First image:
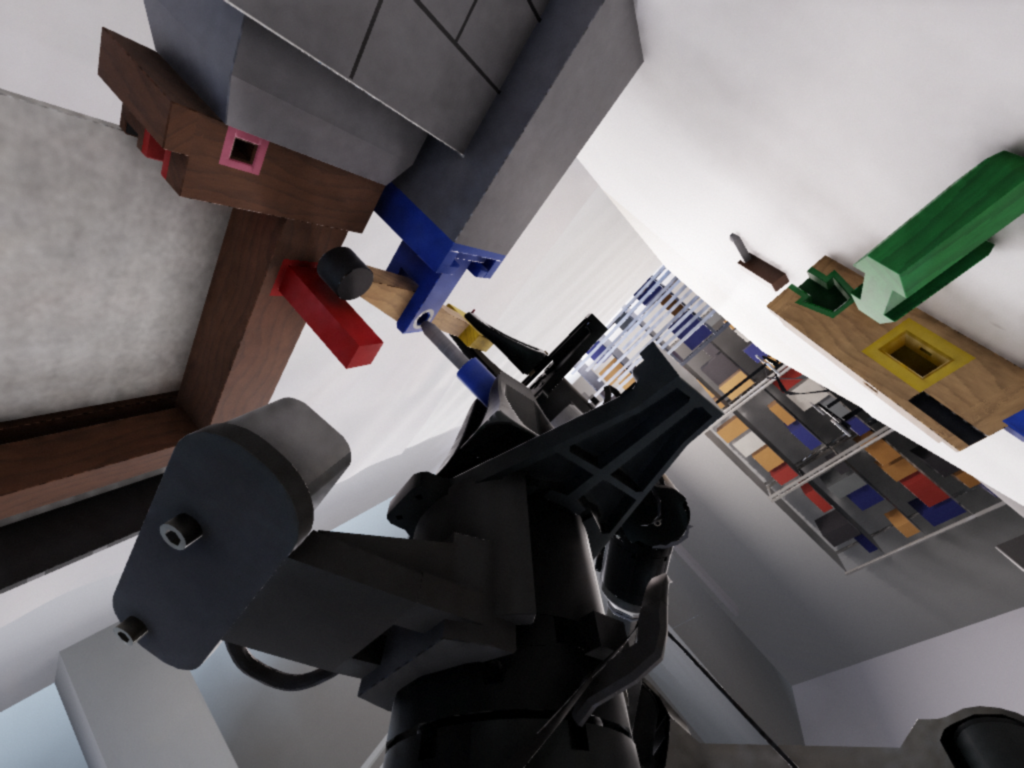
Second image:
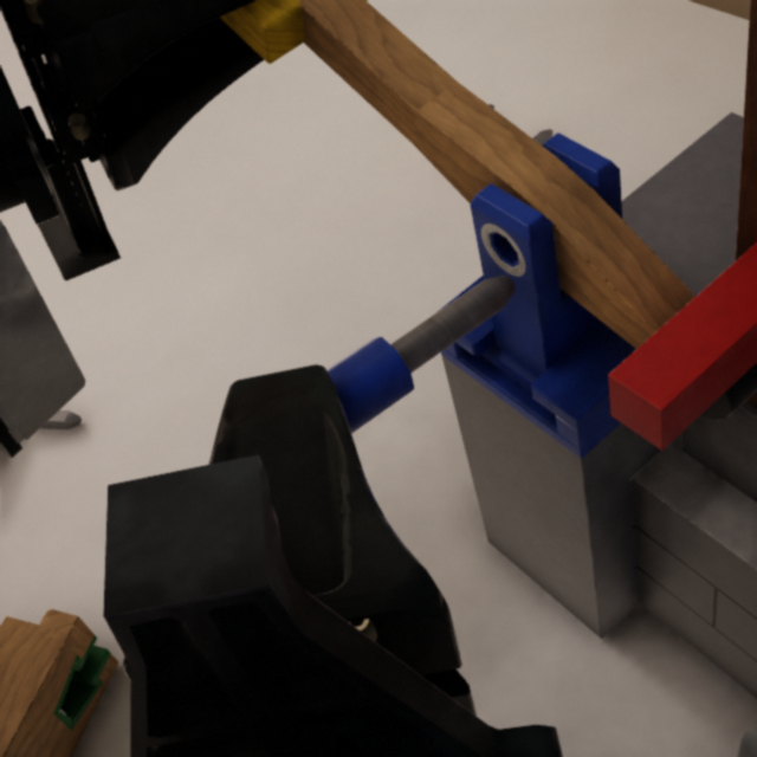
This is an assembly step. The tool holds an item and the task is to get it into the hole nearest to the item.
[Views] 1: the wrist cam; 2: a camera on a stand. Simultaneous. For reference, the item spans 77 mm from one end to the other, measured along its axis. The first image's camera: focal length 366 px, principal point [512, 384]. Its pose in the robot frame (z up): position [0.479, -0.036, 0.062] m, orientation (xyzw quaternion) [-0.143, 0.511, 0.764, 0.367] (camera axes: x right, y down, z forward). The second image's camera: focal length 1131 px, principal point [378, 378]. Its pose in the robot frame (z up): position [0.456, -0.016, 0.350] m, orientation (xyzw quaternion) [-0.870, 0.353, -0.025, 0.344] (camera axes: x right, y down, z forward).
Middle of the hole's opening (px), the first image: [423, 319]
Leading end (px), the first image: [423, 323]
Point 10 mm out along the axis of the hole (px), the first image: [435, 330]
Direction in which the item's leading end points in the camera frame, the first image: [-0.70, -0.71, 0.09]
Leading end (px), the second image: [509, 283]
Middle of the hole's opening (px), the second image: [503, 249]
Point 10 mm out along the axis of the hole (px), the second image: [472, 274]
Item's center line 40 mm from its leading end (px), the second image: [374, 377]
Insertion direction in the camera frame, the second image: [0.75, -0.61, 0.28]
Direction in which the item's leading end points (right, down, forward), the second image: [0.79, -0.55, 0.27]
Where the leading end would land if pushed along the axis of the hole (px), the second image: [525, 270]
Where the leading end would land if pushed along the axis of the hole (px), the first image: [417, 316]
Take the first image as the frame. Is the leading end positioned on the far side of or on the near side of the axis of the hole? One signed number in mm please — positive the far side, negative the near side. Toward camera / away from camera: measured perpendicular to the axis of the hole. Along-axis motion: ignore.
-7
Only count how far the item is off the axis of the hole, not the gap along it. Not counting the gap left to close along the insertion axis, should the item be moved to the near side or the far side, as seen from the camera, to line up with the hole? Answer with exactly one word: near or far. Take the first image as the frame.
far
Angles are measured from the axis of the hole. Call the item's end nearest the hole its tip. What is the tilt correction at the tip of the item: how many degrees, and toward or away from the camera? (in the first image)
4° away from the camera
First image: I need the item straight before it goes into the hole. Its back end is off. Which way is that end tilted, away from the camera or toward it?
Away from the camera.
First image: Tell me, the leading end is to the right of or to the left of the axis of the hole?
Left
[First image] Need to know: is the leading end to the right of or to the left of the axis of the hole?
Left
